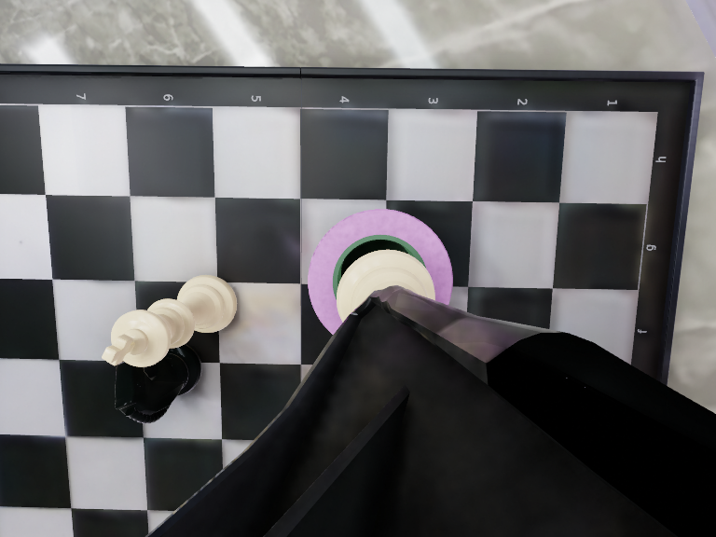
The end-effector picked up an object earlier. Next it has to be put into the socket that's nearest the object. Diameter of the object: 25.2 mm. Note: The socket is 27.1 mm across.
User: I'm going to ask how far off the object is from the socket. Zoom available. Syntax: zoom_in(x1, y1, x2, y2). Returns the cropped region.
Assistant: zoom_in(270, 180, 460, 370)
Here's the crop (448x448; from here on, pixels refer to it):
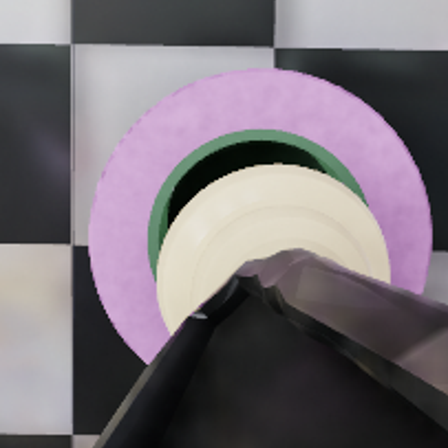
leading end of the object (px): (270, 273)
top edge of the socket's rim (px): (260, 140)
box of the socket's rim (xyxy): [158, 140, 361, 340]
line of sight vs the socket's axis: 9°
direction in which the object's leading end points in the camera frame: [-0.08, -0.21, 0.97]
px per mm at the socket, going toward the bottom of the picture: 7.4

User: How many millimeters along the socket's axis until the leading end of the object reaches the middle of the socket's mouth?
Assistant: Unclear from nearly end-on: about 12 to 25 mm. A look from the side would help.
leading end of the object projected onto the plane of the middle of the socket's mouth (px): (262, 243)

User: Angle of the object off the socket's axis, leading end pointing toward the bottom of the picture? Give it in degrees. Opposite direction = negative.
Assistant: -6

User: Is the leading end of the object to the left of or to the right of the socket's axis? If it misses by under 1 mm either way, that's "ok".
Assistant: ok
